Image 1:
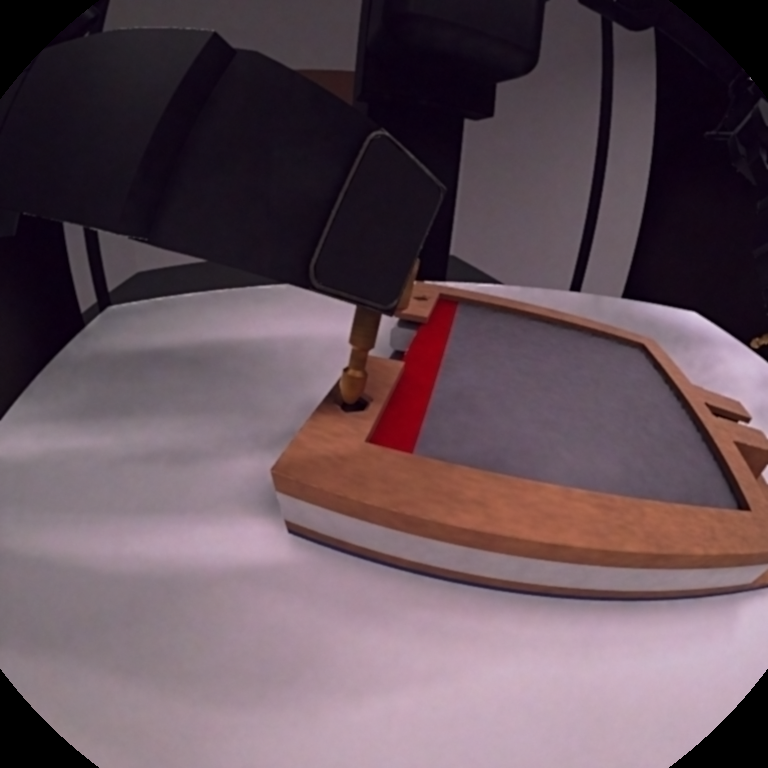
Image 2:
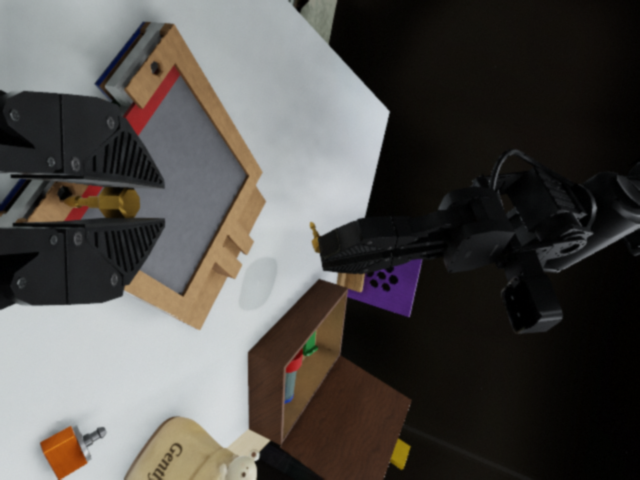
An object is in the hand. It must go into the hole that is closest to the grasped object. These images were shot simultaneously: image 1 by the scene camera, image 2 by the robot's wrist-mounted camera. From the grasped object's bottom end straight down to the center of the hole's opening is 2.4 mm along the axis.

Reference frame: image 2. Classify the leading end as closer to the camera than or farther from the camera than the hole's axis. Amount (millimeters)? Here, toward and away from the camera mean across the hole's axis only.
closer, 0.7 mm

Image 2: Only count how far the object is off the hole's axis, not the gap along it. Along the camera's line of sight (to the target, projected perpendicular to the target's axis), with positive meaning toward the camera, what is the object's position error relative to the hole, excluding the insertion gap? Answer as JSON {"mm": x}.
{"mm": 0.7}
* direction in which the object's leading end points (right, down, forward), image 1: [-0.23, 0.92, 0.32]

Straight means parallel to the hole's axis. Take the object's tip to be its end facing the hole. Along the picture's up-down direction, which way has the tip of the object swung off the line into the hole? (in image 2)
Downward
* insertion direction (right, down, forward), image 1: [-0.06, 0.83, 0.56]
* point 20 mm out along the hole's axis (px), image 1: (354, 327)
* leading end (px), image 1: (349, 402)
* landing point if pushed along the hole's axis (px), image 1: (349, 410)
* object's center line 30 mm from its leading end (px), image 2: (119, 202)

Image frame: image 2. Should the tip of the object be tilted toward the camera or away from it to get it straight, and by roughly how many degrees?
Away from the camera, 9.7°

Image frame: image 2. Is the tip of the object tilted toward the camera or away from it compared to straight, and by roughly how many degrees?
Toward the camera, 9.7°
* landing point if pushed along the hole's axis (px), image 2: (62, 200)
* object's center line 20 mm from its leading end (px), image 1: (366, 320)
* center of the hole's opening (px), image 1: (353, 400)
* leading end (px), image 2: (65, 201)
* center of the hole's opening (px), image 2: (66, 193)
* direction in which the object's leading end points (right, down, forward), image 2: [-0.98, -0.03, 0.17]
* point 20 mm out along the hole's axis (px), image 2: (93, 202)

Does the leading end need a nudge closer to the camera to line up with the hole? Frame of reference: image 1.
no

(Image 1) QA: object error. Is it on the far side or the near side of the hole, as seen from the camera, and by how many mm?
Near side, 3.8 mm
